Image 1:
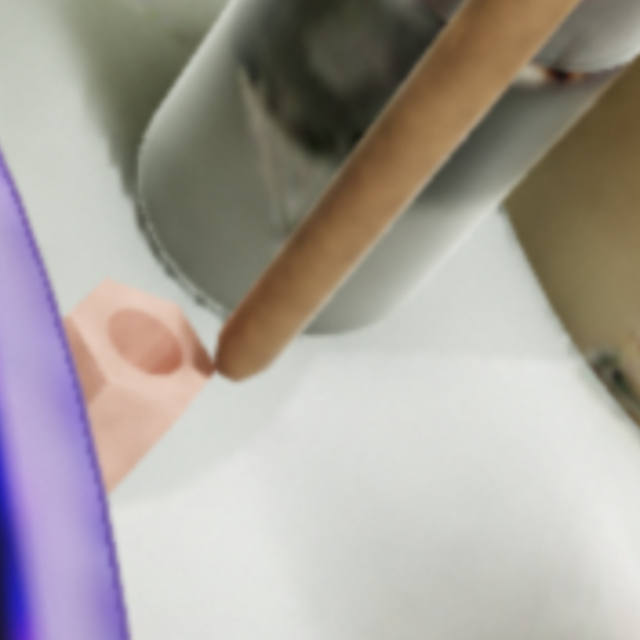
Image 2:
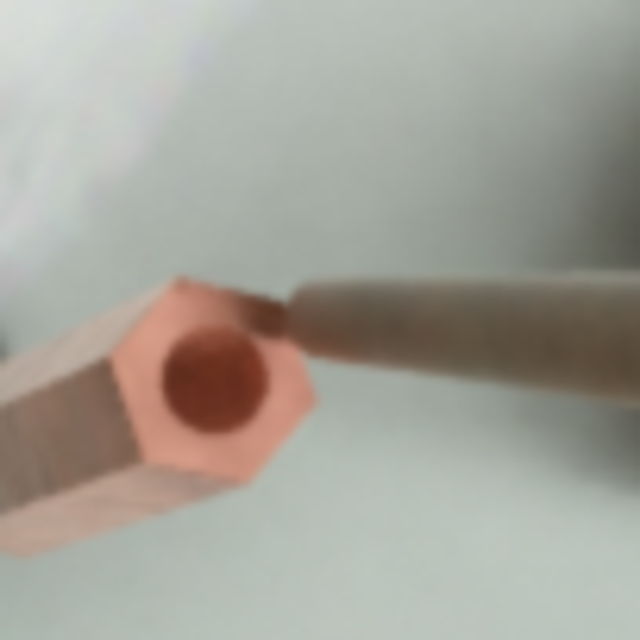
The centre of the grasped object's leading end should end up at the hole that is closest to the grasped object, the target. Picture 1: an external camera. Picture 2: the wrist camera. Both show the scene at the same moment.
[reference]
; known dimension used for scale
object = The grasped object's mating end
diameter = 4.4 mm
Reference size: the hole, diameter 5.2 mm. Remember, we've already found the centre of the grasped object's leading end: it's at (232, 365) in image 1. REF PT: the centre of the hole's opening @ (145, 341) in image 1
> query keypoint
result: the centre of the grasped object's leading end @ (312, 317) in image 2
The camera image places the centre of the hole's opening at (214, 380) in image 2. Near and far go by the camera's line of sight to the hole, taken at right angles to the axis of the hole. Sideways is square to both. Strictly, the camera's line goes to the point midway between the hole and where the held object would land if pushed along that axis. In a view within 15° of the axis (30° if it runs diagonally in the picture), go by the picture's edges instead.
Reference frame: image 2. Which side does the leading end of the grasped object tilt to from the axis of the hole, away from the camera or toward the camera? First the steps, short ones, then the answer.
Leading end at (312, 317)
30 mm back along its center line: (531, 332)
If it were straight, that would be at (541, 221)
The difference has a component of 48.1 px toward the camera
At about 22.42 px/mm, that's 48.1 / 22.42 = 2.1 mm
Its tail end leans asin(2.1 / 30) = 4° that way, so its leading end points away from the camera
Final answer: away
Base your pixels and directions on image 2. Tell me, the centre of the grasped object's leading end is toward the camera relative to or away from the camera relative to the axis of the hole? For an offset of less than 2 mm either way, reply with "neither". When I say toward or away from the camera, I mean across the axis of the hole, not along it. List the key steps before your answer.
Image 2: leading end at (312, 317), hole at (214, 380)
Image 1: leading end at (232, 365), hole at (145, 341)
Let g be the gap along the axis, d the offset away from image 2's camera, and s the offset downward in image 2
s ≈ -1.0 mm
In image 2 it looks 5.3 mm out along the axis: 0.31 g + 0.95 d + 0.01 s = 5.3
In image 1 it looks 2.1 mm out along the axis: 0.82 g + 0.04 d - 0.58 s = 2.1
Solving: g = 1.6 mm, d = 5.1 mm
Final answer: away
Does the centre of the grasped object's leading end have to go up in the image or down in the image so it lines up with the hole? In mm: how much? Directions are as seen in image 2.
down, 1.0 mm
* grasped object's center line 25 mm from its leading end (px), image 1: (451, 89)
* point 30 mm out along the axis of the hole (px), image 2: (430, 292)
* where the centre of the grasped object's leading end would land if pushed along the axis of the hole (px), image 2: (301, 321)
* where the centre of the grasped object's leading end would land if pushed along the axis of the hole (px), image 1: (216, 382)
